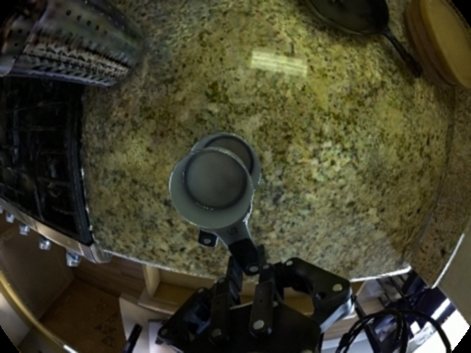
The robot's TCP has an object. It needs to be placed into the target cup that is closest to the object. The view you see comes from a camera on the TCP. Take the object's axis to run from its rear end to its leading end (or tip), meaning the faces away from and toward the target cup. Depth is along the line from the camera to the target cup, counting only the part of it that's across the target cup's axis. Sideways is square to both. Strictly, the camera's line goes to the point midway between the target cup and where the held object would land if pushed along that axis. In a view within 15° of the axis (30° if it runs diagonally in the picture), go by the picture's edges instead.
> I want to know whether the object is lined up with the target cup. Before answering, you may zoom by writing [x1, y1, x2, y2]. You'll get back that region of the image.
[150, 100, 290, 240]
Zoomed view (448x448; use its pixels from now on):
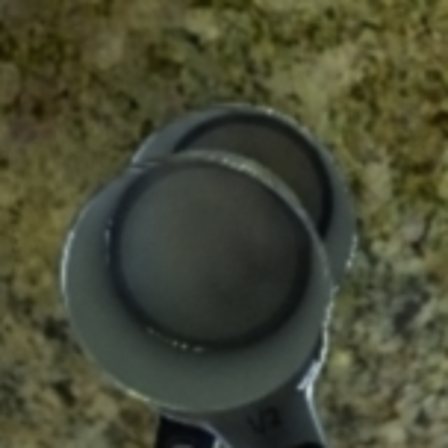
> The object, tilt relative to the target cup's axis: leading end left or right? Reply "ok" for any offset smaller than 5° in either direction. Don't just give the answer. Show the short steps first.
Leading end at (207, 256)
30 mm back along its center line: (193, 289)
If it were straight, that would be at (191, 288)
The difference has a component of 1.7 px right
At about 3.78 px/mm, that's 1.7 / 3.78 = 0.4 mm
Its rear end leans asin(0.4 / 30) = 1° that way, so its leading end points left
=> ok
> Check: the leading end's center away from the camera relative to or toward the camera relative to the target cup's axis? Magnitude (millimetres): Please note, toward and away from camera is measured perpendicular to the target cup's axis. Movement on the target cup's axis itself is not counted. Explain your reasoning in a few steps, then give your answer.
Leading end at (207, 256), target cup at (232, 228)
Gap along the axis ≈ 26.6 mm
Pushed straight in, it lands at (218, 234)
Its miss has a component of 11.7 px away from the camera
Scale that way ≈ 2.74 px/mm
Offset = 11.7 / 2.74 = 4.3 mm
=> Away, 4.3 mm
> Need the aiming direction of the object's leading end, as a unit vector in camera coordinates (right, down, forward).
[0.02, -0.27, 0.96]
